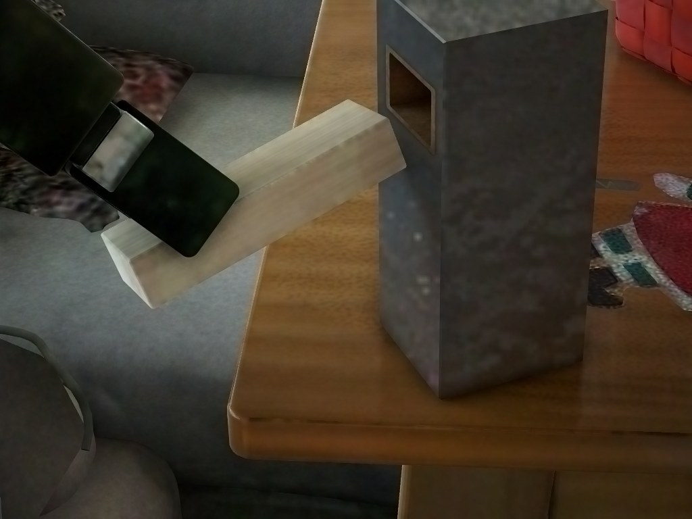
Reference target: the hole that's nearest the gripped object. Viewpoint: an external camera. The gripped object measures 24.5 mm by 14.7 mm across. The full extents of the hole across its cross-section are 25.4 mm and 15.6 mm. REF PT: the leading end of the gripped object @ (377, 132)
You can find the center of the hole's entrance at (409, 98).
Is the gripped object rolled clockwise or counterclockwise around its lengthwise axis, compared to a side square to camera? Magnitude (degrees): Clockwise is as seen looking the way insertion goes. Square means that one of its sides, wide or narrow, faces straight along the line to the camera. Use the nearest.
clockwise, 23 degrees

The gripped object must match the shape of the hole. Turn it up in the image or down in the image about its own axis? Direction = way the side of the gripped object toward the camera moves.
down

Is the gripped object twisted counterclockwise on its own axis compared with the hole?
yes

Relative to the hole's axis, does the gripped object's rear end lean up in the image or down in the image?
down

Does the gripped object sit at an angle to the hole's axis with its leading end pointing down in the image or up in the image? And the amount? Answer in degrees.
up, 16 degrees

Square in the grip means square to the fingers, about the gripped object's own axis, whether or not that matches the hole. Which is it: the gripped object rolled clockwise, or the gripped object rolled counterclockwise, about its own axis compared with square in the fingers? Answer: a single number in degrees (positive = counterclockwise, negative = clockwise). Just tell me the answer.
-7

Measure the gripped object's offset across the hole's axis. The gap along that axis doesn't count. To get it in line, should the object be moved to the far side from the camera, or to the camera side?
To the camera side, 8 mm.

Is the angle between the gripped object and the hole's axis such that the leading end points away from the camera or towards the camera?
towards

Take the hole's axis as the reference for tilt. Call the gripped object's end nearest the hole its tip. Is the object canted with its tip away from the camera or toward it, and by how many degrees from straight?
Tip toward the camera, 2°
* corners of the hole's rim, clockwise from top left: (389, 51), (431, 91), (430, 147), (389, 105)
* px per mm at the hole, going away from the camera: 1.5
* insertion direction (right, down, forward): [0.92, -0.22, 0.32]
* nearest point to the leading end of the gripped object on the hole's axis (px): (383, 104)
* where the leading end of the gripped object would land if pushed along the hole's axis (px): (403, 126)
